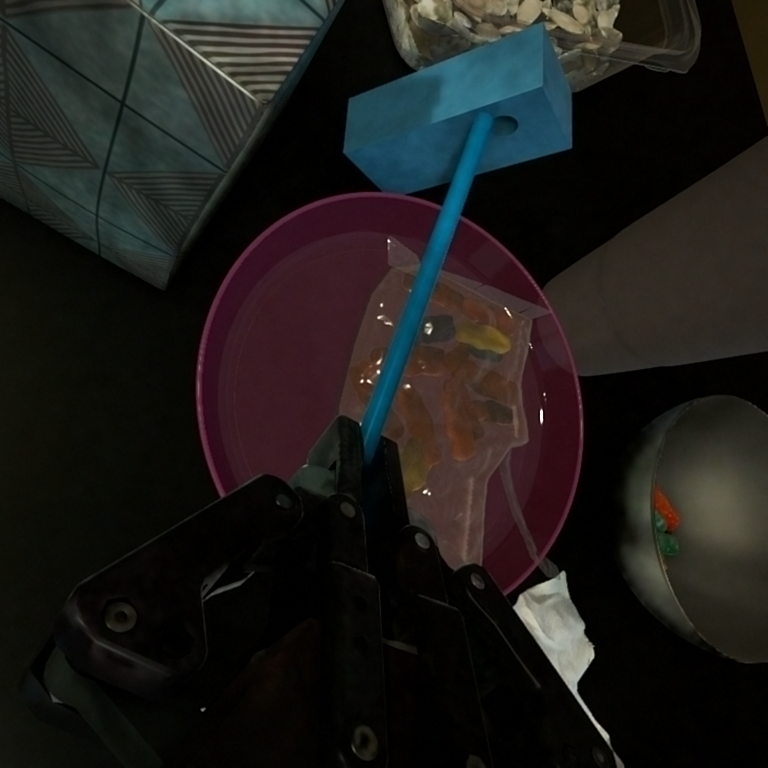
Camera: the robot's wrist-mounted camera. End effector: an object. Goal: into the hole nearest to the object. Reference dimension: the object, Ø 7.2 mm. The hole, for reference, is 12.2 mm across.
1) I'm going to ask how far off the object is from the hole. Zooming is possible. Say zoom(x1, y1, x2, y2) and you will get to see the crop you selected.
zoom(440, 70, 580, 210)
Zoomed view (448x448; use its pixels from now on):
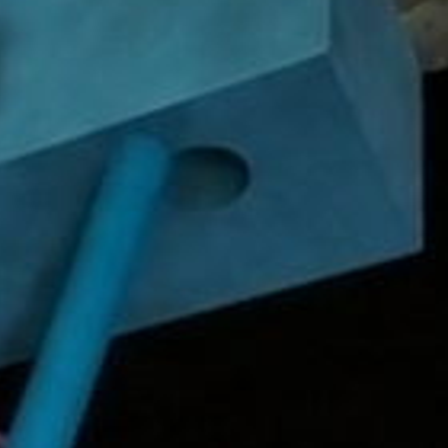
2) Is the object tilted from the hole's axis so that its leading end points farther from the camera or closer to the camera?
Farther
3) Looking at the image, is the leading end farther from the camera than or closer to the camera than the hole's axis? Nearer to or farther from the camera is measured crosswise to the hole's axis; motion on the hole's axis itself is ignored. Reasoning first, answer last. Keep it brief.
Leading end at [145, 154], hole at [201, 179]
Gap along the axis ≈ 3.1 mm
Pushed straight in, it lands at [145, 132]
Its miss has a component of 49.0 px closer to the camera
Scale that way ≈ 5.55 px/mm
Offset = 49.0 / 5.55 = 8.8 mm
=> Closer
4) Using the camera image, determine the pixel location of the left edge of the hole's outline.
[152, 181]
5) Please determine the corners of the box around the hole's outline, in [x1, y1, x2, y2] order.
[152, 145, 250, 211]
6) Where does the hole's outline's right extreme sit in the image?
[250, 177]
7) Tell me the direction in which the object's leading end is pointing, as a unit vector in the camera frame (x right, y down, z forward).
[0.33, -0.89, 0.31]
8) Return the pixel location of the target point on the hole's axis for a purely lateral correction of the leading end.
[200, 200]
